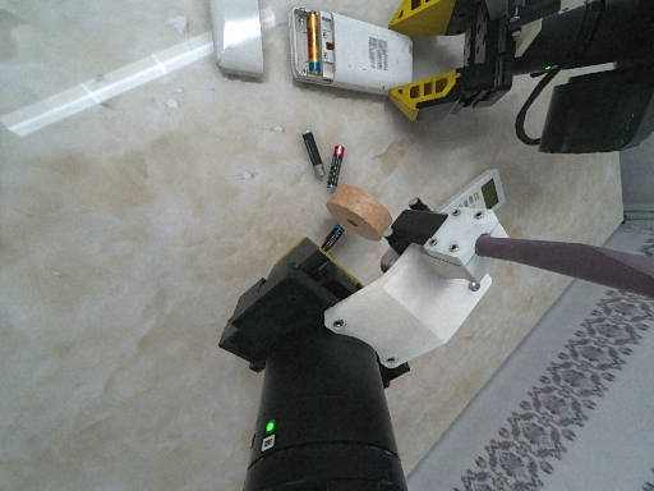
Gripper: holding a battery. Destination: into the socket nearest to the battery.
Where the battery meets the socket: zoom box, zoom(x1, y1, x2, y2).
zoom(270, 160, 400, 290)
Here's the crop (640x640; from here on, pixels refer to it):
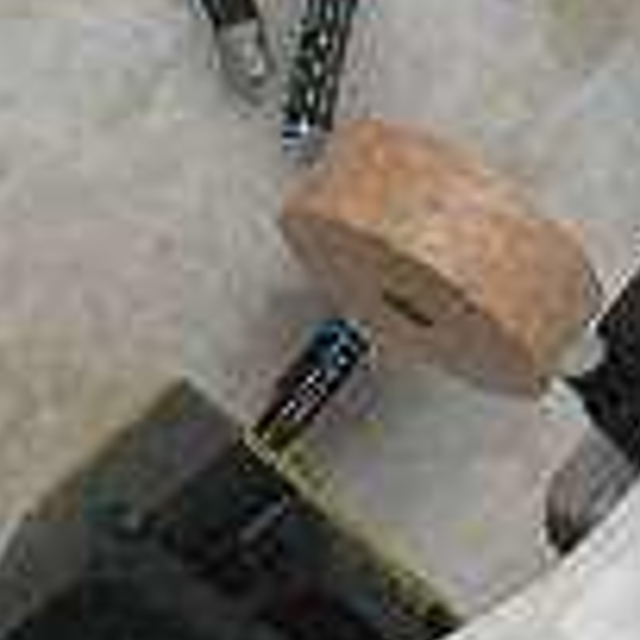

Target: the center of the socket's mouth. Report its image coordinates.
x=406, y=309

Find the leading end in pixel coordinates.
x=350, y=331

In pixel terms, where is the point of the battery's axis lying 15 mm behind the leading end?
x=299, y=396

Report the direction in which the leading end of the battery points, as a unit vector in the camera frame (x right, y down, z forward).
[0.61, -0.79, 0.13]

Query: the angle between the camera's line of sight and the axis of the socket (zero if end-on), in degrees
75

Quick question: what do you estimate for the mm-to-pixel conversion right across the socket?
5.8

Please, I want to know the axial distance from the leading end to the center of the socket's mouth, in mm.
7.1

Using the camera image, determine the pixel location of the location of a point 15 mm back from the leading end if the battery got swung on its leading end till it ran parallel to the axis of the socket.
x=303, y=399

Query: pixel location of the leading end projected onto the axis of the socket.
x=383, y=342

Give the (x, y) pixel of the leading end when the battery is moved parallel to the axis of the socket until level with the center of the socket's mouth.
x=372, y=299
